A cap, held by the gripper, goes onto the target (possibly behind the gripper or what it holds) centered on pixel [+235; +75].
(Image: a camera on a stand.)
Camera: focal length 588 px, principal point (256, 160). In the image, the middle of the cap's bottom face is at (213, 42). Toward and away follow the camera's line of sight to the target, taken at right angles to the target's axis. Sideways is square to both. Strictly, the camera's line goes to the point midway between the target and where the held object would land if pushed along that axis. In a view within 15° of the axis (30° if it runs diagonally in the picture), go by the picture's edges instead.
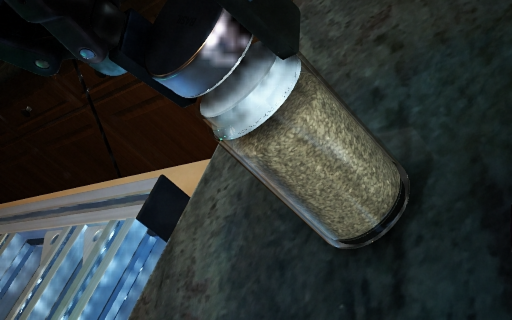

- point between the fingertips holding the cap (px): (244, 65)
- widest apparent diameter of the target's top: 114 px
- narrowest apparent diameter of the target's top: 41 px
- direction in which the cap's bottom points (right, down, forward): [0.68, 0.39, 0.62]
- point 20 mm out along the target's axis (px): (196, 34)
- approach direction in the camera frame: [0.64, 0.61, 0.47]
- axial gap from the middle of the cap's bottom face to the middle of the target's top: 11.3 mm
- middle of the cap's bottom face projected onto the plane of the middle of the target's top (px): (234, 64)

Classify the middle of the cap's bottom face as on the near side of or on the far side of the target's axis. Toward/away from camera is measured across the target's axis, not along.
far side

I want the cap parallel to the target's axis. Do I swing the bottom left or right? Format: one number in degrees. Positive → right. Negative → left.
-10

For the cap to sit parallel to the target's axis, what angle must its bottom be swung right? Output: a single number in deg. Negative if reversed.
-10

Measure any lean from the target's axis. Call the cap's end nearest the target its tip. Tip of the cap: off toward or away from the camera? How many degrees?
Away, 12°

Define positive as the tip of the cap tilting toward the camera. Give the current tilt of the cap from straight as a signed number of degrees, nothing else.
-12
